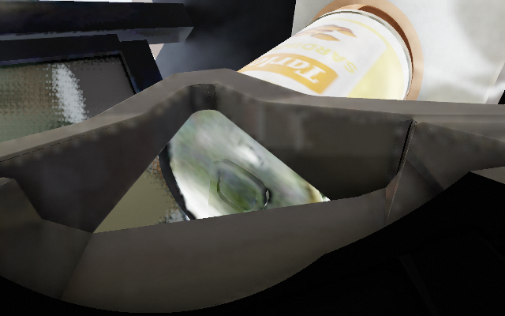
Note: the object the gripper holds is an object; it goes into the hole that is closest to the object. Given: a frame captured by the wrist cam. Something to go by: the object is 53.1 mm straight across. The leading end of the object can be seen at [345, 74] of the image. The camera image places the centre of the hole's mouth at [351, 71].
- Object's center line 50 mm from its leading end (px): [295, 127]
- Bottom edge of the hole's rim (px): [364, 129]
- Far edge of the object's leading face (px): [296, 90]
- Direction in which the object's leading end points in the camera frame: [0.52, -0.52, 0.67]
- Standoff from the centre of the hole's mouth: 11.0 mm
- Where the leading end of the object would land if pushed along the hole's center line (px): [359, 70]
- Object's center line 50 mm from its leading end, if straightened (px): [264, 97]

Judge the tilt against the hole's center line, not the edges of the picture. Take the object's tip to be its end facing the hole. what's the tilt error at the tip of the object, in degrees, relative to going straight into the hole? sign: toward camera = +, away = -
-10°

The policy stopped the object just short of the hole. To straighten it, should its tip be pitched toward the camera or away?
Its tip should be pitched toward the camera.

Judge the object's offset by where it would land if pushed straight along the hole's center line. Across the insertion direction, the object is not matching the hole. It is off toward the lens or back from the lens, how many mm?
Toward the lens, 4.0 mm.

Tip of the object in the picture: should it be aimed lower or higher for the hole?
lower
